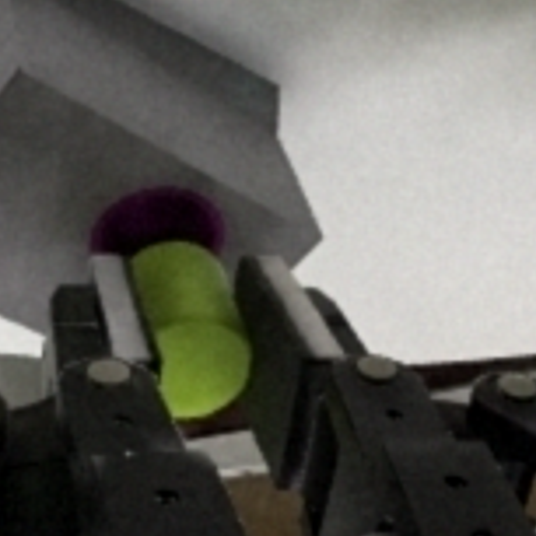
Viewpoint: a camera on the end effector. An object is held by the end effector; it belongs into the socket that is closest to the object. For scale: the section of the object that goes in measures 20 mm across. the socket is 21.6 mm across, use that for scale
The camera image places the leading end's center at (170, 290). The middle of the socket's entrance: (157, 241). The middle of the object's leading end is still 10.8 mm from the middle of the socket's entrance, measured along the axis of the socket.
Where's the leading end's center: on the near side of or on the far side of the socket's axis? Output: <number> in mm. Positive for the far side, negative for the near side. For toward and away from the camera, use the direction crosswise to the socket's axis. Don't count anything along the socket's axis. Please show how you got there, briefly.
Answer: Leading end at (170, 290), socket at (157, 241)
Gap along the axis ≈ 10.8 mm
Pushed straight in, it lands at (159, 249)
Its miss has a component of 8.0 px to the far side
Scale that way ≈ 4.1 px/mm
Offset = 8.0 / 4.1 = 2.0 mm
Answer: 2.0

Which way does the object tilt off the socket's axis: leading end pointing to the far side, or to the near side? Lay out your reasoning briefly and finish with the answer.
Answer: Leading end at (170, 290)
20 mm back along its center line: (190, 357)
If it were straight, that would be at (191, 375)
The difference has a component of 16.0 px to the near side
At about 4.11 px/mm, that's 16.0 / 4.11 = 3.9 mm
Its rear end leans asin(3.9 / 20) = 11° that way, so its leading end points to the far side
Answer: Far side

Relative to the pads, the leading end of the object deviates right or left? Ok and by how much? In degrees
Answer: 1 deg left

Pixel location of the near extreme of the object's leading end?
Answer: (157, 242)

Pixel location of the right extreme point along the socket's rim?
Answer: (215, 226)

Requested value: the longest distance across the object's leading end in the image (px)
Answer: 113

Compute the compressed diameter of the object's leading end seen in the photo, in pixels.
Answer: 94

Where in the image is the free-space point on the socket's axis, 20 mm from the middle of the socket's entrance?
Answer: (177, 320)

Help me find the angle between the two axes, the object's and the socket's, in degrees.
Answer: 11
